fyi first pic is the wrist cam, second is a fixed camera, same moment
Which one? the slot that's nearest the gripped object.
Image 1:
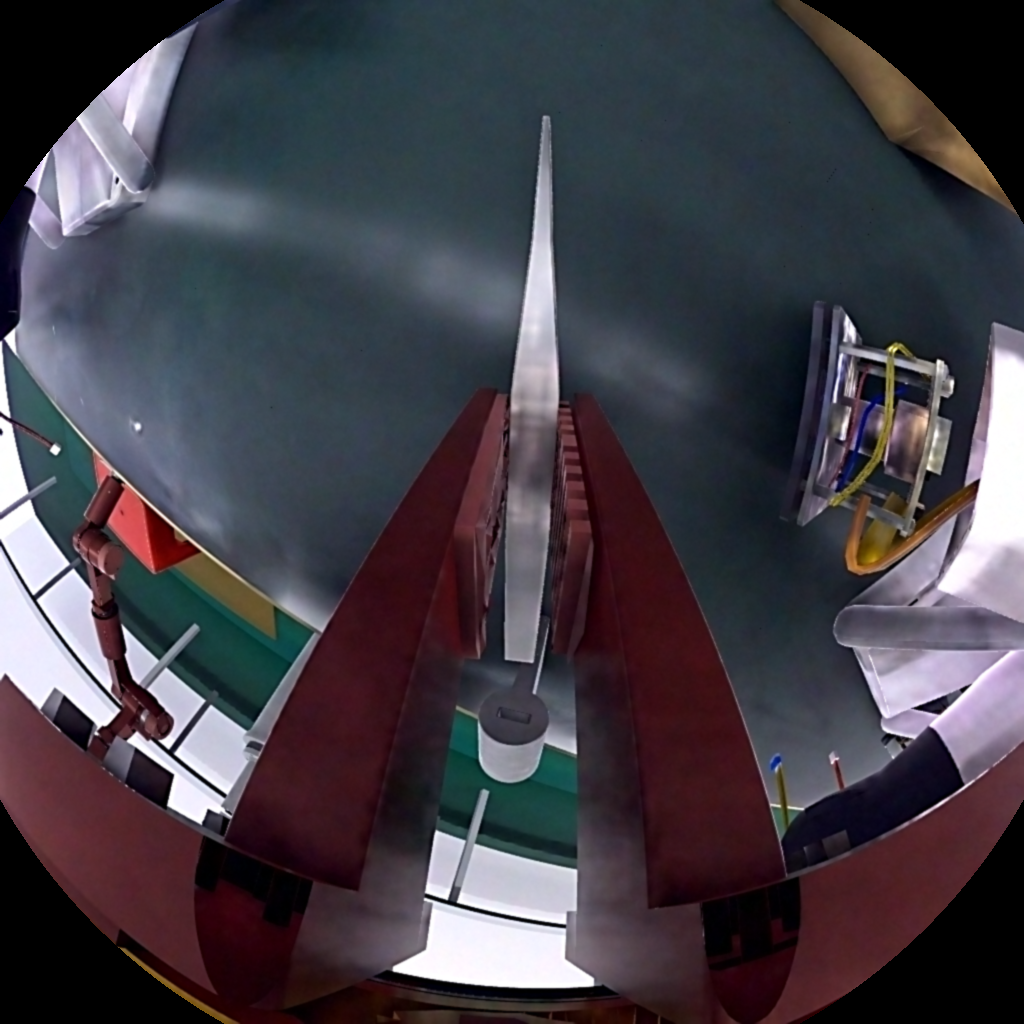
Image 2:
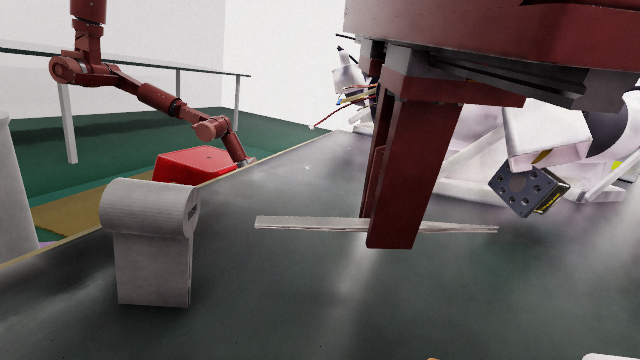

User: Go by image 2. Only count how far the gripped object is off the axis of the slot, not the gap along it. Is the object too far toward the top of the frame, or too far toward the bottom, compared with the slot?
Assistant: Too far toward the bottom

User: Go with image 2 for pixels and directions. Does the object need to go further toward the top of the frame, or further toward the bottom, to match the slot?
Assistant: Further toward the top

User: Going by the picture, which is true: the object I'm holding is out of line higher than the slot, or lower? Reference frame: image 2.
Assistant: lower

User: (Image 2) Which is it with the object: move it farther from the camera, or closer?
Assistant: Move it closer to the camera, 1.4 mm.

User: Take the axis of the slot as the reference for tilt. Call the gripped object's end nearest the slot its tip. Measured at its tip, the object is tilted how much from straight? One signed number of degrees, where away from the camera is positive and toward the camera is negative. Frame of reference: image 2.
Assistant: +2°

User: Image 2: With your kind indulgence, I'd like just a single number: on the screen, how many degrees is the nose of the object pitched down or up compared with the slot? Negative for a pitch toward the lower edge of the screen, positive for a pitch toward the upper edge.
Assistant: -4°

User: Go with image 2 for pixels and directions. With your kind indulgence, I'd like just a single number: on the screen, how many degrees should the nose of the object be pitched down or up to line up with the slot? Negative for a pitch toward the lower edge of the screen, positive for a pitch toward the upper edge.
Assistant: +4°

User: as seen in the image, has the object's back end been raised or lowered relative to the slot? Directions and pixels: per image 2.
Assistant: it's been raised.
